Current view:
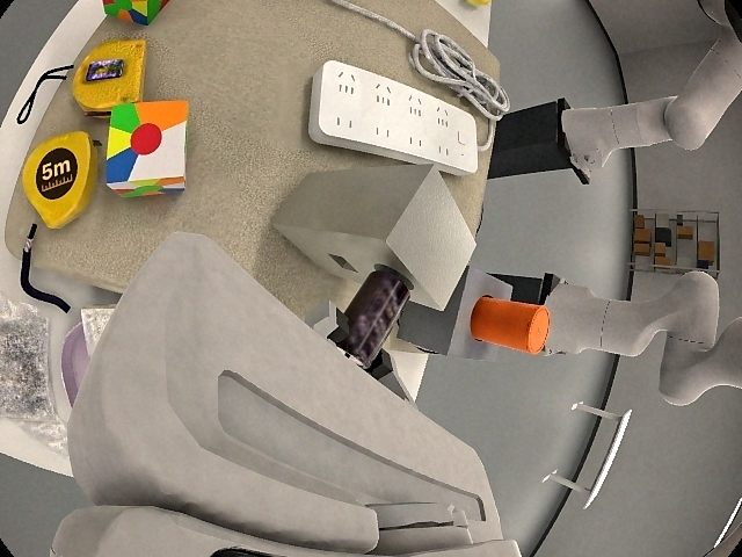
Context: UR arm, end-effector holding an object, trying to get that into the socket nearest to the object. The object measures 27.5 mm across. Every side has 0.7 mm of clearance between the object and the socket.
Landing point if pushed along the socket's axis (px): [396, 273]
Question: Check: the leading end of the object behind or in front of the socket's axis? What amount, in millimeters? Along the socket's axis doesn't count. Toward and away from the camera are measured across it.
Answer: Can't tell exactly from this view: probably between 13.0 mm in front and 2.0 mm in front. A closer look or another angle would help.
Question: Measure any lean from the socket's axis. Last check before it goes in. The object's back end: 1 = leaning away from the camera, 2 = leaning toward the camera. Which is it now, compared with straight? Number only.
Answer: 2
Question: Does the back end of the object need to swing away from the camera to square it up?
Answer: Yes
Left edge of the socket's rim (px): [373, 265]
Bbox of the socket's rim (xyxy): [373, 263, 414, 290]
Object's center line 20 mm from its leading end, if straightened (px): [373, 313]
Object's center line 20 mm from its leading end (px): [373, 312]
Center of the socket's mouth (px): [393, 277]
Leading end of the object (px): [390, 284]
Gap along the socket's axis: 7.6 mm
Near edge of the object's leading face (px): [396, 275]
